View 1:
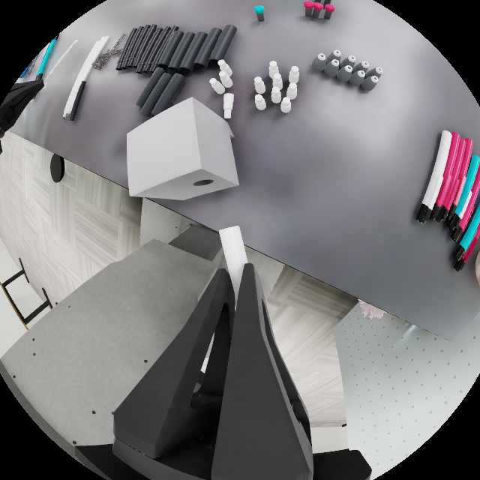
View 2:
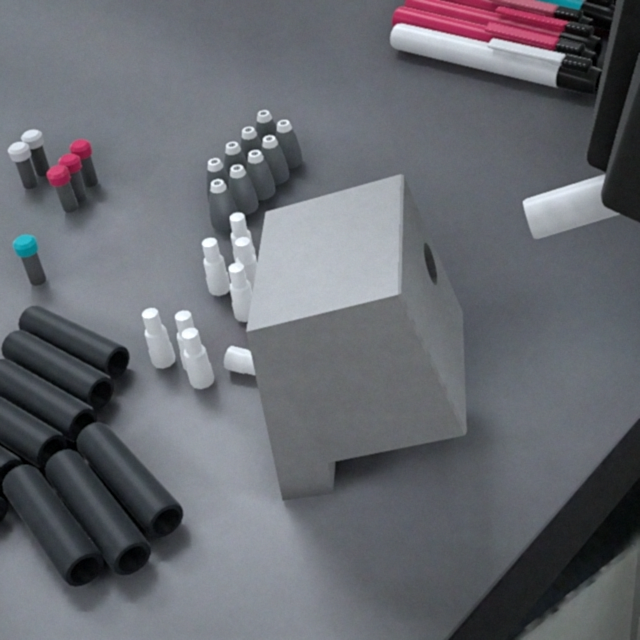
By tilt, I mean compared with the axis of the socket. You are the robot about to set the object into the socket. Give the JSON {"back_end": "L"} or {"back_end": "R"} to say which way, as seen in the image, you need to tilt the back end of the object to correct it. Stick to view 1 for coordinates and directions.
{"back_end": "L"}
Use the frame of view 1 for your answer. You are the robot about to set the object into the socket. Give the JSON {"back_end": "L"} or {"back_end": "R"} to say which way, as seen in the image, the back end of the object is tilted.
{"back_end": "R"}
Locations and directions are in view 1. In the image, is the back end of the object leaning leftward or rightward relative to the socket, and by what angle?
Rightward, 3.2°
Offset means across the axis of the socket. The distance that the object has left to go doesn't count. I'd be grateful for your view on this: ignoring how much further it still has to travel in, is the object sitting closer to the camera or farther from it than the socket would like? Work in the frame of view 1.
closer
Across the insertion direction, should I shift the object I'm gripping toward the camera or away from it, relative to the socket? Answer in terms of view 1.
I should shift it away from the camera.
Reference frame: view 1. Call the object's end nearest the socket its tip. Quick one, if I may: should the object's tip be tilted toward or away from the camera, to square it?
Toward
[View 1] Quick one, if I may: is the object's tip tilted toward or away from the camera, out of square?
Away
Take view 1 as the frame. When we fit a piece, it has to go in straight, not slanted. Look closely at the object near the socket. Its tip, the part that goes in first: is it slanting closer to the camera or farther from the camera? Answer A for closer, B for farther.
B
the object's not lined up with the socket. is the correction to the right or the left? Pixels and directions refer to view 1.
to the left
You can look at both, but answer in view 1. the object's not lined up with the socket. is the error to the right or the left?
to the right
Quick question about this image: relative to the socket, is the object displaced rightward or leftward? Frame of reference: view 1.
It's displaced rightward.
